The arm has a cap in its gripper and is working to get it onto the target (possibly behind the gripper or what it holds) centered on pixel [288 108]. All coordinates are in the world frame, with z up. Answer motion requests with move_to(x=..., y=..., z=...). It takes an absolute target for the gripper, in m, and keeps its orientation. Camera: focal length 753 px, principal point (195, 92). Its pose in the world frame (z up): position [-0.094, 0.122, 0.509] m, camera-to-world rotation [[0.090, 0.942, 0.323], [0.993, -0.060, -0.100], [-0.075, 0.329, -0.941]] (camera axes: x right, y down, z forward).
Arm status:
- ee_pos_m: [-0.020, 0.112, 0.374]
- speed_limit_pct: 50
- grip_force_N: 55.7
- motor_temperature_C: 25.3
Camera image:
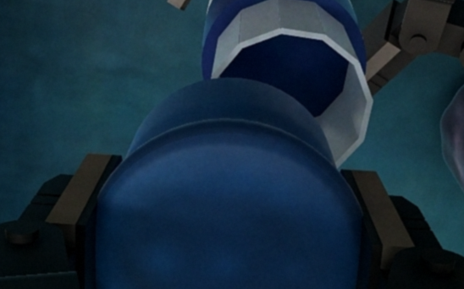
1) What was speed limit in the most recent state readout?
50%
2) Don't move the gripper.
move_to(x=-0.020, y=0.112, z=0.374)
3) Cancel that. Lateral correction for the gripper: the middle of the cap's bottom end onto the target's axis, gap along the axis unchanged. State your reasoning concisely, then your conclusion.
Now at [-0.020, 0.112, 0.374]
Move by [-0.008, 0.014, 0.000]
x: -0.020 - 0.008 = -0.028
y: 0.112 + 0.014 = 0.126
z: 0.374 + 0.000 = 0.374
So: move_to(x=-0.028, y=0.126, z=0.374)
